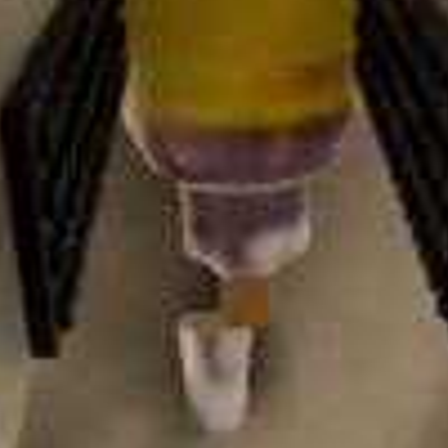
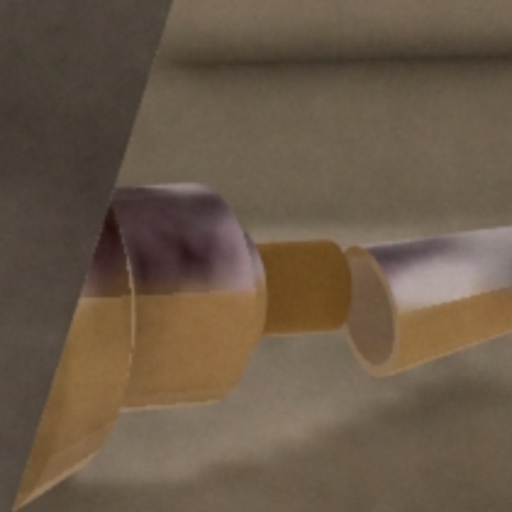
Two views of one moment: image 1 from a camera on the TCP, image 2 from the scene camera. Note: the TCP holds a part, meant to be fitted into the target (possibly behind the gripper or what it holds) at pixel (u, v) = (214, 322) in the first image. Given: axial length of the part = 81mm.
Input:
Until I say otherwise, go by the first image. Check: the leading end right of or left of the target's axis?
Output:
right
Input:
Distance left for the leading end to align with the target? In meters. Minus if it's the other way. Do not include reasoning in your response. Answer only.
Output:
0.005
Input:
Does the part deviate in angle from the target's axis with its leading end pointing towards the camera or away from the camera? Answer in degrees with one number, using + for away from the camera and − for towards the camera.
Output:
10
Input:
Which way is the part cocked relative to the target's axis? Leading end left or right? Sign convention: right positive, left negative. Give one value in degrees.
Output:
1
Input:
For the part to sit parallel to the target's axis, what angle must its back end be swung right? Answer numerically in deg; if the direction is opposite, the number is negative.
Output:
1
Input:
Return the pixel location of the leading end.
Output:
[248, 316]
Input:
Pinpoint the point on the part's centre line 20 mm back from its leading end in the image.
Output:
[244, 188]
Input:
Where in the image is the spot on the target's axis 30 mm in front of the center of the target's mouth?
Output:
[208, 118]
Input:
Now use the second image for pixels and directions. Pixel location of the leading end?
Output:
[328, 285]
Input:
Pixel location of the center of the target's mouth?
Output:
[367, 311]
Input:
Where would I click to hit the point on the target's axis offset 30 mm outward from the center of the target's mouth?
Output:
[24, 393]
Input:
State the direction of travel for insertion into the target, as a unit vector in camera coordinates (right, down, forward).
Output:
[0.88, -0.20, 0.43]
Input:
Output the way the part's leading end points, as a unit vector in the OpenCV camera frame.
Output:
[0.86, -0.05, 0.51]
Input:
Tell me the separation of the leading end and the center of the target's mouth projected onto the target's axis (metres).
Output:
0.001 m
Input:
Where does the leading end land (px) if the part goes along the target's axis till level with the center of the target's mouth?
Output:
[337, 283]
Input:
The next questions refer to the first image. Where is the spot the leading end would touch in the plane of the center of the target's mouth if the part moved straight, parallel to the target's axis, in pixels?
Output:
[248, 322]
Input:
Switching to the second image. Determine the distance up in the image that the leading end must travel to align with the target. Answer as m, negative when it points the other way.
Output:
-0.003
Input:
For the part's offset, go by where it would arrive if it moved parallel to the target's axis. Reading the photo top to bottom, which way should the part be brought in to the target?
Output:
Toward the bottom
